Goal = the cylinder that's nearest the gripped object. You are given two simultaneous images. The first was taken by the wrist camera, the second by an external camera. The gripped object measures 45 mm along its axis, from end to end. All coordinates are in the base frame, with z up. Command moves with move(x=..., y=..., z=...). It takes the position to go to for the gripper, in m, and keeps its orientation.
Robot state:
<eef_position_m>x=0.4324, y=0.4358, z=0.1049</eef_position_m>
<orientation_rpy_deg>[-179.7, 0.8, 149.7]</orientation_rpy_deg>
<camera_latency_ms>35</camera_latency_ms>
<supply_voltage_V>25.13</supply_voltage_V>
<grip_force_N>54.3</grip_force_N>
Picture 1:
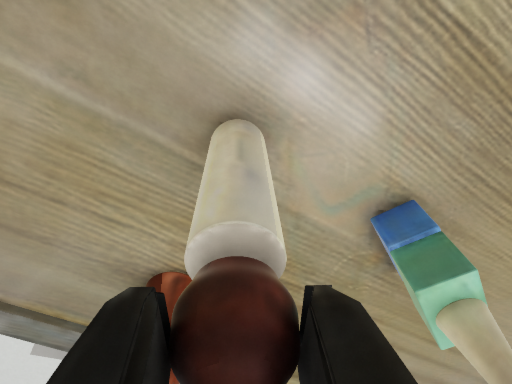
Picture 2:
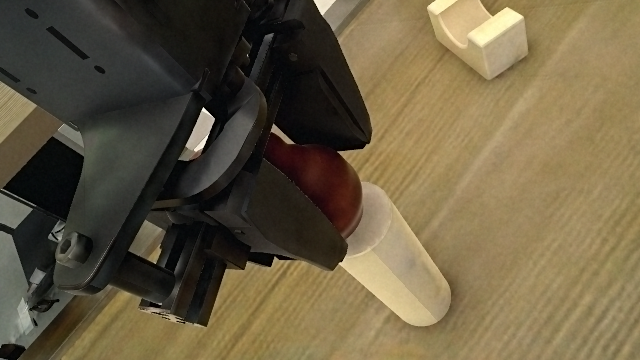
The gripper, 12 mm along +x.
move(x=0.4444, y=0.4358, z=0.1049)
